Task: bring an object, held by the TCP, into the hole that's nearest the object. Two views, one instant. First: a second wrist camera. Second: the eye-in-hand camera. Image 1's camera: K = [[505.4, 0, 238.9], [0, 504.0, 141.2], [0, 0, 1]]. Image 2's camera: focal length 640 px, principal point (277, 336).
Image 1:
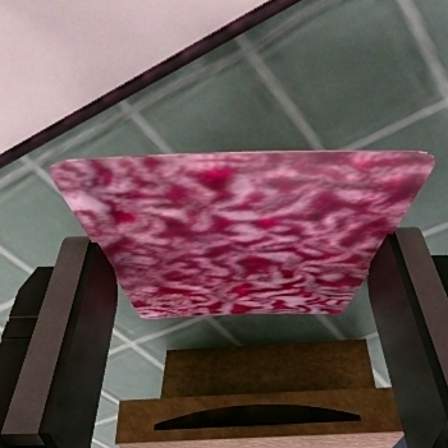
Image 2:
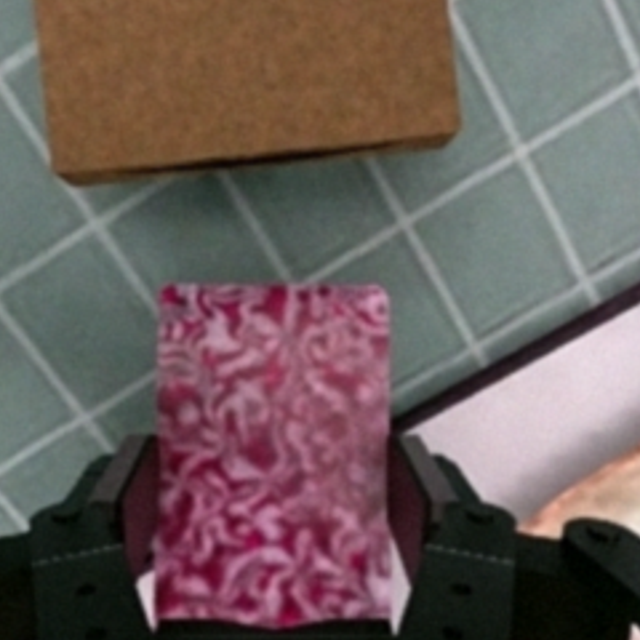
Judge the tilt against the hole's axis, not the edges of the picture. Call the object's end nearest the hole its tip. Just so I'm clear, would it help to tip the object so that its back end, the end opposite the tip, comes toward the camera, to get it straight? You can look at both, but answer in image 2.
No
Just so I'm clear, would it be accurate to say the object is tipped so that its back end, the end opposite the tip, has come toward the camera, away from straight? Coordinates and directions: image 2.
Yes
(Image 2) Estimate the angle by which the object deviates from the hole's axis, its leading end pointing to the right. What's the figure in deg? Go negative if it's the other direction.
6
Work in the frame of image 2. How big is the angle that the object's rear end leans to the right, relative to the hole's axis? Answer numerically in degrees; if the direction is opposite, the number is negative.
-6
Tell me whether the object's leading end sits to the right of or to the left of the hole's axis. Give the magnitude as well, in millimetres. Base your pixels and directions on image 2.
0.1 mm right
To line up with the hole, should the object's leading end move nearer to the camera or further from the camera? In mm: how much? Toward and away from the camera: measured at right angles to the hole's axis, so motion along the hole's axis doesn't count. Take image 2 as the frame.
21.4 mm nearer
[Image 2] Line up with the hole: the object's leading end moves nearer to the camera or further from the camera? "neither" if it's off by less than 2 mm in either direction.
Nearer
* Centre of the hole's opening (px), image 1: (255, 414)
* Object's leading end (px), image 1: (242, 314)
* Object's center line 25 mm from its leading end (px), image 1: (242, 287)
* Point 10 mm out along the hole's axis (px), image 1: (251, 408)
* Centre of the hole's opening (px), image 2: (259, 160)
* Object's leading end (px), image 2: (273, 284)
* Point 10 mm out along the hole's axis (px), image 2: (264, 207)
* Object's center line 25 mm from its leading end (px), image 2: (273, 385)
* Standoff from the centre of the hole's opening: 24.8 mm
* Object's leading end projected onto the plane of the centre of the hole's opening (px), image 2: (262, 185)
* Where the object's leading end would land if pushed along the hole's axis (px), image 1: (251, 340)
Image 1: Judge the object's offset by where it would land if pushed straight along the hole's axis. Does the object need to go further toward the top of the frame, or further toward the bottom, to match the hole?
Further toward the bottom
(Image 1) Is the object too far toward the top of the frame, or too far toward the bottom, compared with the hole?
Too far toward the top
